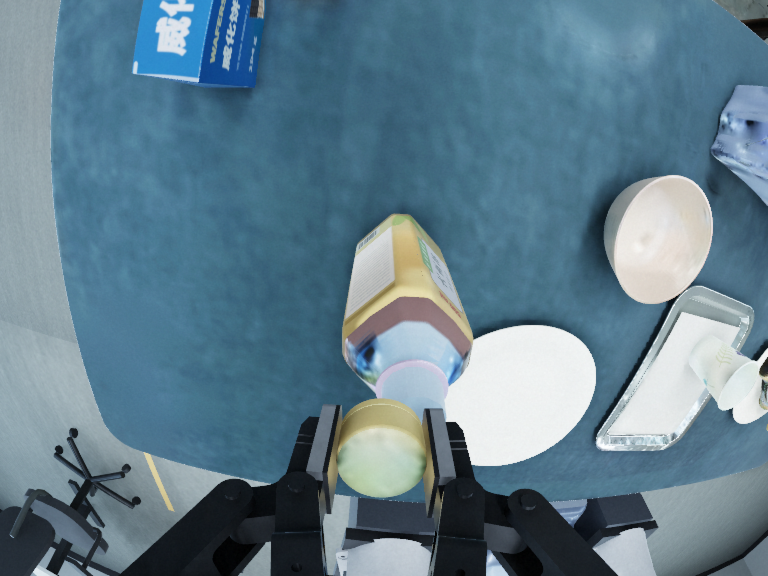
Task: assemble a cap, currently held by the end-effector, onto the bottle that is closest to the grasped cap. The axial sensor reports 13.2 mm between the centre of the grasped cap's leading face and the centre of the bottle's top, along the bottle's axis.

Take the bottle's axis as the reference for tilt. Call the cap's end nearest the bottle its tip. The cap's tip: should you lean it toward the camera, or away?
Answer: toward

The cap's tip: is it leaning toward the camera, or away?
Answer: away

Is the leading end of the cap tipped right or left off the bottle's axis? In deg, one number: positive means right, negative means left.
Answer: -1

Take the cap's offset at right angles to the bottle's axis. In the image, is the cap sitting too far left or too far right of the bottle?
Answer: Left

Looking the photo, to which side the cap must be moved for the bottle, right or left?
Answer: Right

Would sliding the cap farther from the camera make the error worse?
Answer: No

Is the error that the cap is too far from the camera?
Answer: No

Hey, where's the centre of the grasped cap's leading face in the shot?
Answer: [381, 434]

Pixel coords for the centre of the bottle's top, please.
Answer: [414, 420]

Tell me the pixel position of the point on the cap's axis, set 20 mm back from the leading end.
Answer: [381, 463]

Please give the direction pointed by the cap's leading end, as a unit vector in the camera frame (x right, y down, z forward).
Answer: [0.00, -0.17, 0.99]

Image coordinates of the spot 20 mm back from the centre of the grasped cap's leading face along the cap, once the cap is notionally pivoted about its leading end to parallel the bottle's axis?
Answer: [380, 474]

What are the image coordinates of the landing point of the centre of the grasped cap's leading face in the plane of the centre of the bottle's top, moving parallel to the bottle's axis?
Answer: [381, 411]
